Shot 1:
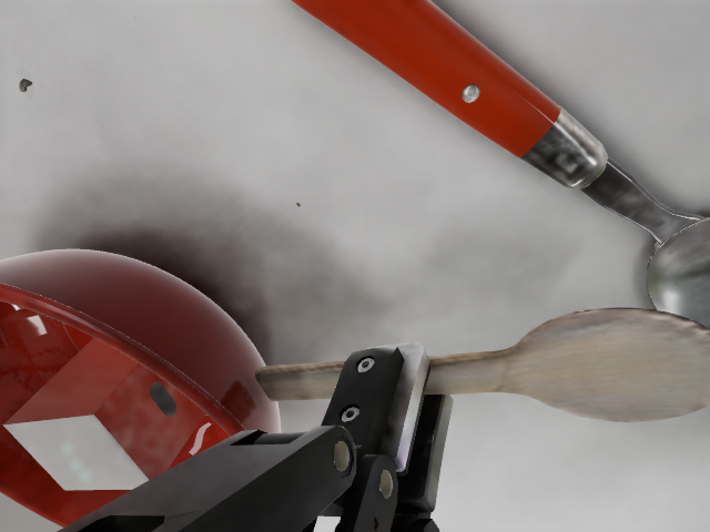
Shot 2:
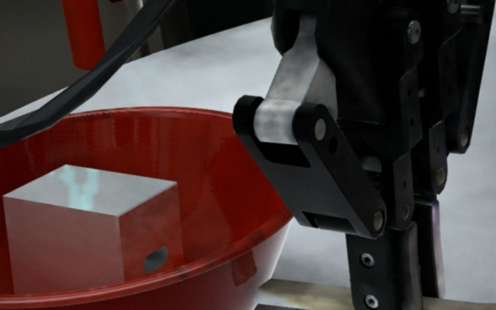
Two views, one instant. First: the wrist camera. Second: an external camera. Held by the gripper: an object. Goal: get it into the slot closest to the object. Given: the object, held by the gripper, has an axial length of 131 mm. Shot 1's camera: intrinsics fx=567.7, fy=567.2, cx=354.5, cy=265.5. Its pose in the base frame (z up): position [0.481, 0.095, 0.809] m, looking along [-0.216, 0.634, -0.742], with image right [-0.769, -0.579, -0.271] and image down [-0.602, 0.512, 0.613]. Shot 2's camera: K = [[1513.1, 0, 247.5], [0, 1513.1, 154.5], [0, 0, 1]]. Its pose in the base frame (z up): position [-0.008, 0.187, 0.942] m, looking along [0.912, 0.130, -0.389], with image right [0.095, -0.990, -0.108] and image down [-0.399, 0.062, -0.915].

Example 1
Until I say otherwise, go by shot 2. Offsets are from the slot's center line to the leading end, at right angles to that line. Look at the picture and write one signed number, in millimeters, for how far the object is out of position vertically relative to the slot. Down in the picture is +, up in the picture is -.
+4 mm
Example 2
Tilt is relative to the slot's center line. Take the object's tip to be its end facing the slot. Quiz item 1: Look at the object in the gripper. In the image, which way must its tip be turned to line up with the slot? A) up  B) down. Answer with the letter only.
A
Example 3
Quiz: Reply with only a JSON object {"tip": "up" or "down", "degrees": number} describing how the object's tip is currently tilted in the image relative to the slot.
{"tip": "down", "degrees": 4}
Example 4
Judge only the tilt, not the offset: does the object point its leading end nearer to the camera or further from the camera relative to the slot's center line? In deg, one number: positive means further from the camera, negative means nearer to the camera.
2
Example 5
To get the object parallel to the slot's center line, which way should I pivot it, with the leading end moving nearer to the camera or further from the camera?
nearer
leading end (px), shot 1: [264, 384]
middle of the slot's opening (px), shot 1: [163, 399]
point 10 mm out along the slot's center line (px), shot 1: [183, 396]
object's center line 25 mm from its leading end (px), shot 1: [325, 381]
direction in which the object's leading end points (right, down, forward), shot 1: [-0.83, 0.15, 0.54]
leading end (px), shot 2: [262, 290]
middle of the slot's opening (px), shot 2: [156, 259]
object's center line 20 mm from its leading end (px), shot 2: [313, 296]
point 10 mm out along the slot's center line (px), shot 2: [179, 264]
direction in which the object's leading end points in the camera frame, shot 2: [-0.84, -0.04, 0.54]
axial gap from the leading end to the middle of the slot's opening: 44 mm
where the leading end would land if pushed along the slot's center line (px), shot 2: [154, 269]
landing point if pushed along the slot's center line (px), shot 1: [170, 395]
